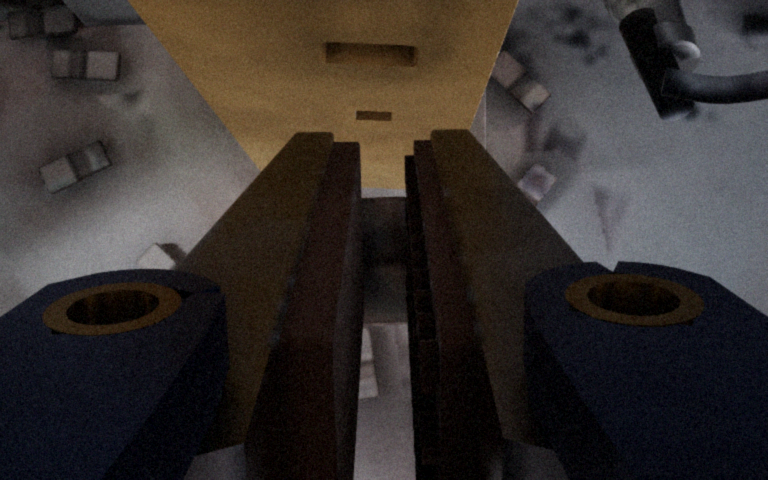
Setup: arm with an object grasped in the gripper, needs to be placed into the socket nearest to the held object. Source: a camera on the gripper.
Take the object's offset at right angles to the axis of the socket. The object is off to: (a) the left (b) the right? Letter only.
b
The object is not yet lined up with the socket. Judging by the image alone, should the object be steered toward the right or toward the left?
Toward the left
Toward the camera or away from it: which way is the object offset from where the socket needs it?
Away
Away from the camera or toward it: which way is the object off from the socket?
away
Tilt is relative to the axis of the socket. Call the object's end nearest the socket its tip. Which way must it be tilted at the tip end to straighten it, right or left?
right
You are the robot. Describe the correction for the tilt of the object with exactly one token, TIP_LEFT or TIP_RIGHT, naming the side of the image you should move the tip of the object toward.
TIP_RIGHT
